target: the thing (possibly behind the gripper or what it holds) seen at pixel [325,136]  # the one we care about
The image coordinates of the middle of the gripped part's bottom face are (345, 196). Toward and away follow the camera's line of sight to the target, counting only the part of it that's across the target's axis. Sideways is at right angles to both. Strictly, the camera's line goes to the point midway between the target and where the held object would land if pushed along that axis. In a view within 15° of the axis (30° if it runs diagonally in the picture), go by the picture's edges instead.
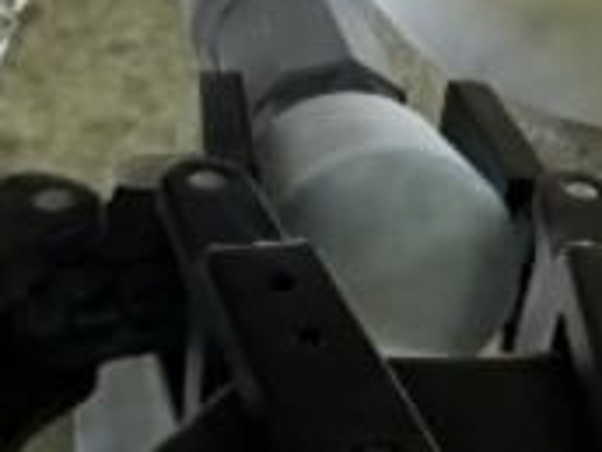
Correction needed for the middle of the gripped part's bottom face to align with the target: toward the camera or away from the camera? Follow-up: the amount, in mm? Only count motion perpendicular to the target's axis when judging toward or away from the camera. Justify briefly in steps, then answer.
Leading end at (345, 196), target at (325, 136)
Gap along the axis ≈ 13.8 mm
Pushed straight on, it lands at (326, 147)
Its miss has a component of 10.6 px away from the camera
Scale that way ≈ 4.78 px/mm
Offset = 10.6 / 4.78 = 2.2 mm
=> Toward, 2.2 mm
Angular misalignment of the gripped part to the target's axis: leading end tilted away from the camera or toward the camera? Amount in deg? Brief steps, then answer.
Leading end at (345, 196)
30 mm back along its center line: (379, 262)
If it were straight, that would be at (393, 329)
The difference has a component of 56.2 px toward the camera
At about 5.19 px/mm, that's 56.2 / 5.19 = 10.8 mm
Its tail end leans asin(10.8 / 30) = 21° that way, so its leading end points away from the camera
=> Away, 21°
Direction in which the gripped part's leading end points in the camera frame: [0.01, -0.14, 0.99]
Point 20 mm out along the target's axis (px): (353, 209)
